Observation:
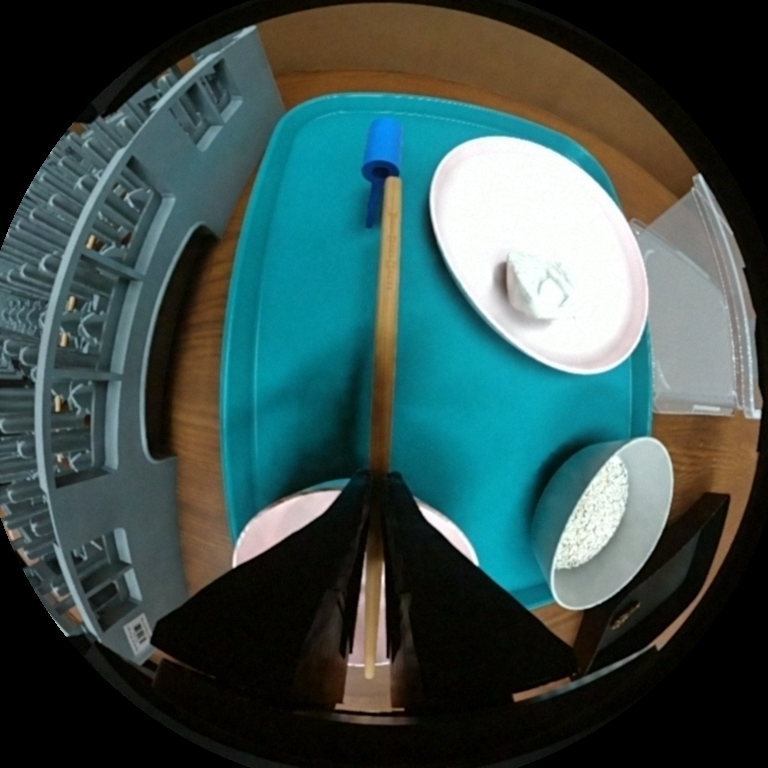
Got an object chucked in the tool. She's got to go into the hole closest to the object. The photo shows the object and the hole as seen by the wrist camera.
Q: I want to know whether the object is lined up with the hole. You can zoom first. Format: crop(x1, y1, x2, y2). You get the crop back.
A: crop(330, 140, 430, 240)
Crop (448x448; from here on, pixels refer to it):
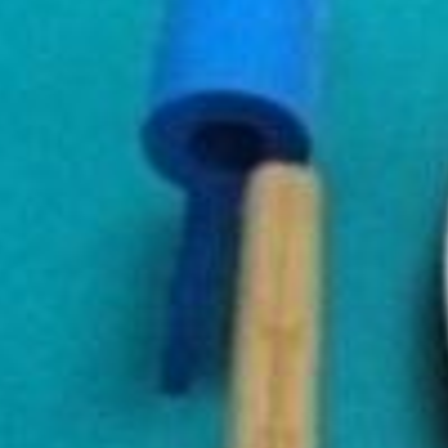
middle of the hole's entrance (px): (225, 146)
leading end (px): (283, 183)
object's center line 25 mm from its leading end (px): (273, 372)
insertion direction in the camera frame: [0.07, -1.00, 0.03]
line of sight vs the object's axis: 45°
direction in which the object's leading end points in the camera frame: [0.05, -1.00, 0.06]
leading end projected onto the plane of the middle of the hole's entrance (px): (287, 131)
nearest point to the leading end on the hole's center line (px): (219, 198)
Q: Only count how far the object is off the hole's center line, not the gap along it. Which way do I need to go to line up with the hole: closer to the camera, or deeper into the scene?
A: Deeper into the scene.
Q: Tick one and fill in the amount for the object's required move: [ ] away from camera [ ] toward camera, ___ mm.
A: Away from camera, 3.2 mm
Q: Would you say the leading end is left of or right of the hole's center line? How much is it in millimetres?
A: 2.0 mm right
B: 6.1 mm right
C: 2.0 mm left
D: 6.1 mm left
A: B
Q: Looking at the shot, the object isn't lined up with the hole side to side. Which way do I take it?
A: Left
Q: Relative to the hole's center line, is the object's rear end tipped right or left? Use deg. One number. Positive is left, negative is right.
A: -1
